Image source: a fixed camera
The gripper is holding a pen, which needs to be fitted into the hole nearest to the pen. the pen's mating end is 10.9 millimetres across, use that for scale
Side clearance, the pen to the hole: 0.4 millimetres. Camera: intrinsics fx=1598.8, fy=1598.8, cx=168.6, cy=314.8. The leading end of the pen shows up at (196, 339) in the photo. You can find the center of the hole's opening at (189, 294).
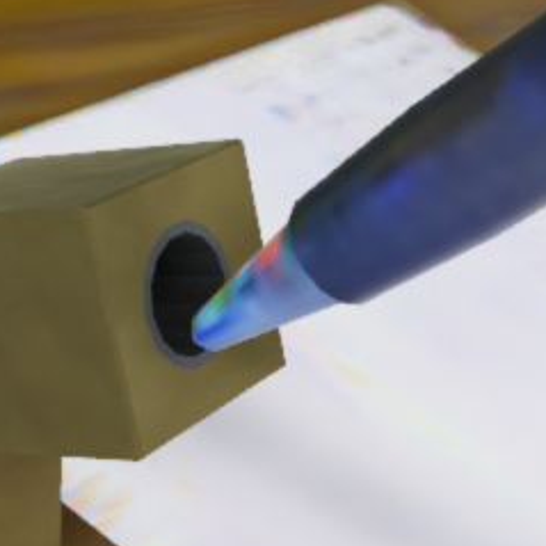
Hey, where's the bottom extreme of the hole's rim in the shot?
(190, 357)
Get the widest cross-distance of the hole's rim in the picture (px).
125 px
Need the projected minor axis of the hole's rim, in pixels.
74 px
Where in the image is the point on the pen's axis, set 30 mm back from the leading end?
(435, 181)
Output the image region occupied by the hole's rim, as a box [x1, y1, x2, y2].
[151, 232, 225, 357]
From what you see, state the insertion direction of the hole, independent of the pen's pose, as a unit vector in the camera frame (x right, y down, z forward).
[-0.79, 0.01, 0.61]
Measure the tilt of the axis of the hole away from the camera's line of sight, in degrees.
53.1°
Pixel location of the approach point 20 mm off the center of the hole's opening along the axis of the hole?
(379, 291)
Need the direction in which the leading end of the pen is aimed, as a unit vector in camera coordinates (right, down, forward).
[-0.61, 0.42, 0.67]
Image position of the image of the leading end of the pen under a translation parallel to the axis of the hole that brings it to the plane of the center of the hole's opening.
(183, 339)
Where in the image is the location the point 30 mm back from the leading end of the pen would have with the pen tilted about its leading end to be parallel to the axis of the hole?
(499, 340)
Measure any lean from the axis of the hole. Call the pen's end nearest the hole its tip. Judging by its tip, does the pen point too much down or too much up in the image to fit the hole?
down
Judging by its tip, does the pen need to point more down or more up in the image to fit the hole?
up
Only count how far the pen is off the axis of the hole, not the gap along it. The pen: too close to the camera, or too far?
Too close
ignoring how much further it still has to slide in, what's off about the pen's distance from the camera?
it's too close
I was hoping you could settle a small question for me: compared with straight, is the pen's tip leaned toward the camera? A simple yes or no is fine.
No
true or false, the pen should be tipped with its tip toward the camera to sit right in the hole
true
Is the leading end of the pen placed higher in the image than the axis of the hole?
no
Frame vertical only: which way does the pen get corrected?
Toward the top
